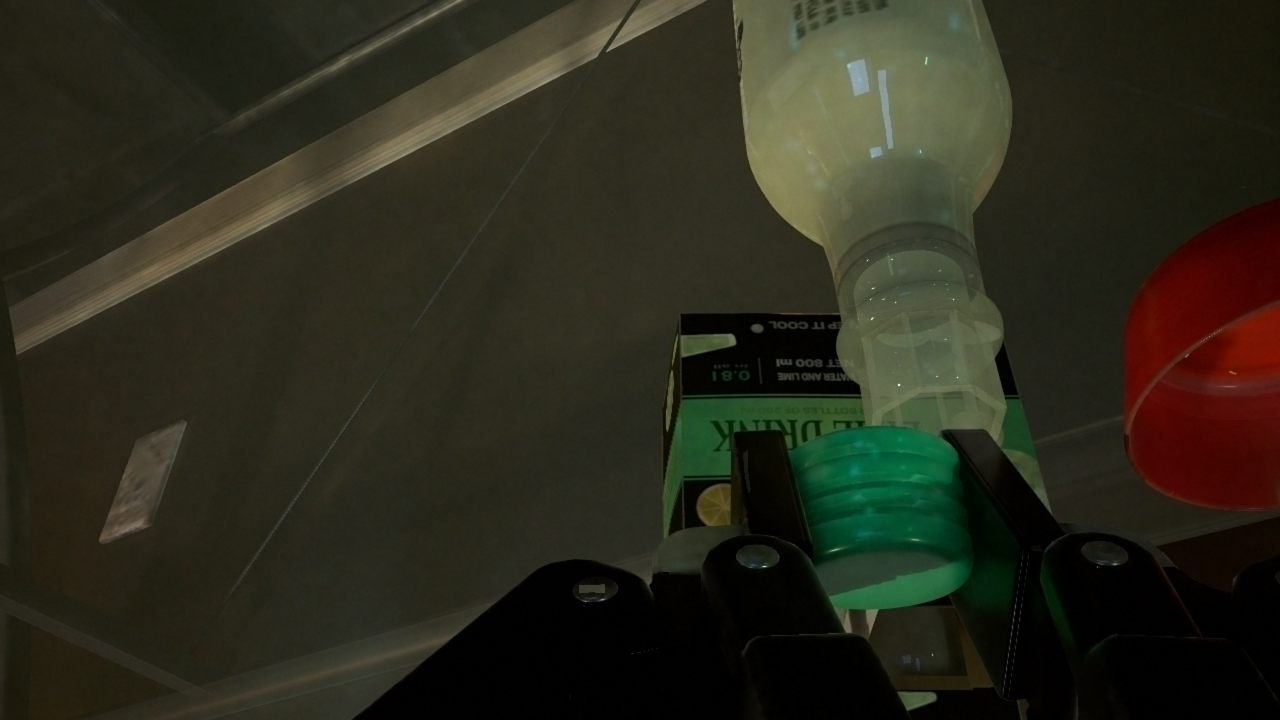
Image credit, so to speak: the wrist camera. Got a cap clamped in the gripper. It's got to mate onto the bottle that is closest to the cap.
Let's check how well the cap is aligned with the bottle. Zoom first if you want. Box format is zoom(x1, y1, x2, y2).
zoom(660, 170, 1110, 620)
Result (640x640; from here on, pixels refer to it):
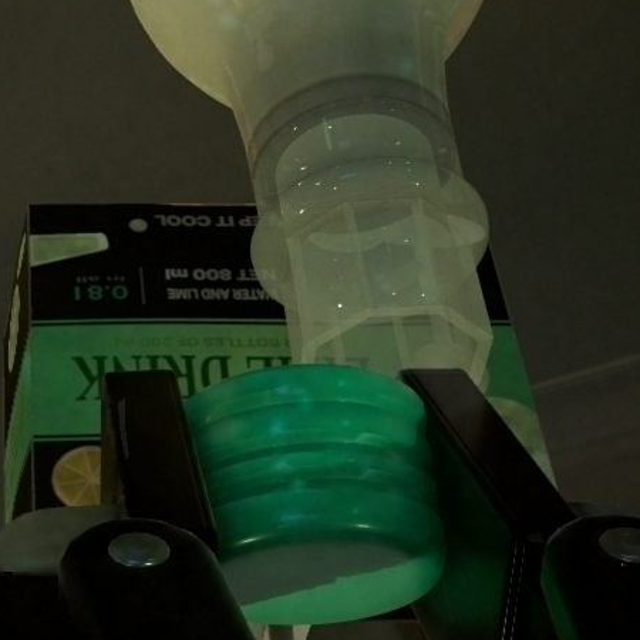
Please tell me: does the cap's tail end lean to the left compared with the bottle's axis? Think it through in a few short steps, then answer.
Leading end at (294, 419)
10 mm back along its center line: (304, 511)
If it were straight, that would be at (307, 504)
The difference has a component of 4.0 px to the left
At about 10.49 px/mm, that's 4.0 / 10.49 = 0.4 mm
Its tail end leans asin(0.4 / 10) = 2° that way, so its leading end points to the right
Final answer: Yes
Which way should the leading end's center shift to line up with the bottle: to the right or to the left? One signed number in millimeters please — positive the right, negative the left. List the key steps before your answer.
Leading end at (294, 419), bottle at (392, 364)
Gap along the axis ≈ 6.4 mm
Pushed straight on, it lands at (286, 367)
Its miss has a component of 105.0 px to the left
Scale that way ≈ 9.95 px/mm
Offset = 105.0 / 9.95 = 10.6 mm
Final answer: 10.6
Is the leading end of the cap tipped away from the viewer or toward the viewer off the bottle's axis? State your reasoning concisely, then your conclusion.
If it were straight, the cap would be seen about 56° from end-on
It's seen about 64° from end-on
Its tail end leans 64 - 56 = 8° away from the viewer, so its leading end points toward the viewer
Final answer: Toward
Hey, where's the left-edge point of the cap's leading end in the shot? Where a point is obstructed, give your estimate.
(167, 433)
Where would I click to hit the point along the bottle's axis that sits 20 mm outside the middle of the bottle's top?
(426, 534)
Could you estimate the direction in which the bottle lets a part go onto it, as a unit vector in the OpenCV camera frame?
[0.01, -0.77, 0.64]
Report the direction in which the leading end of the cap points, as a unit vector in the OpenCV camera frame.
[0.01, -0.85, 0.52]
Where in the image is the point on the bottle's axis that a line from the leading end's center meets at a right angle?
(403, 416)
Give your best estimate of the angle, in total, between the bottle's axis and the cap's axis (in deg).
8
